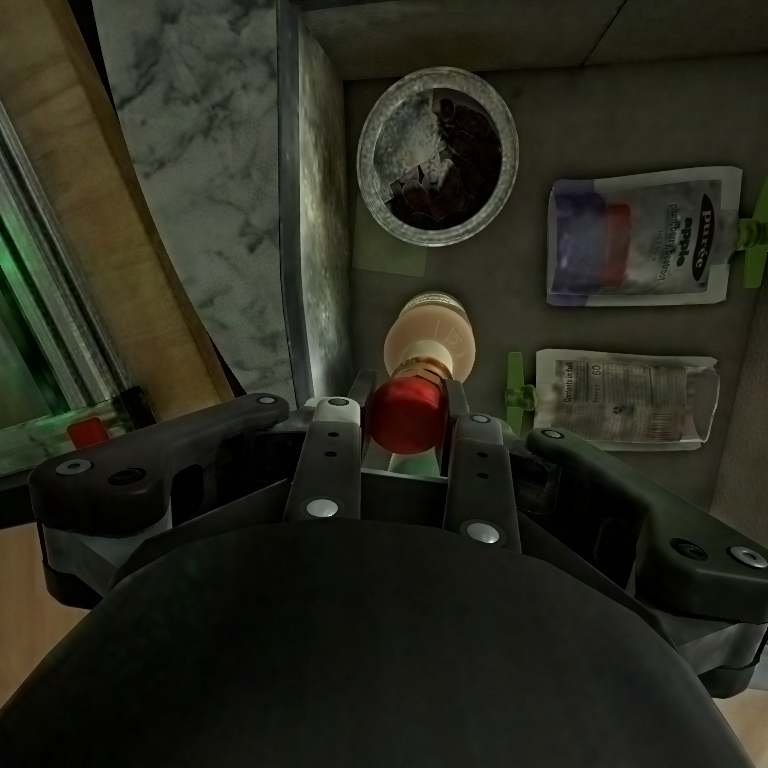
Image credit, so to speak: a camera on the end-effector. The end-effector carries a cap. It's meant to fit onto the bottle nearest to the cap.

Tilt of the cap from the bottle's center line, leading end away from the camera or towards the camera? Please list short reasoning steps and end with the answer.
If it were straight, the cap would be seen about 21° from end-on
It's seen about 34° from end-on
Its rear end leans 34 - 21 = 13° away from the camera, so its leading end points towards the camera
Answer: towards
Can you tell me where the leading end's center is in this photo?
(407, 406)
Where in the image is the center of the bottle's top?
(415, 403)
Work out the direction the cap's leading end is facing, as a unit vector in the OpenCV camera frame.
[0.13, -0.51, 0.85]
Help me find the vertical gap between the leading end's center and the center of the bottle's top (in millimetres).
4.9
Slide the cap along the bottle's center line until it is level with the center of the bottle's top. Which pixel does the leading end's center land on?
(408, 401)
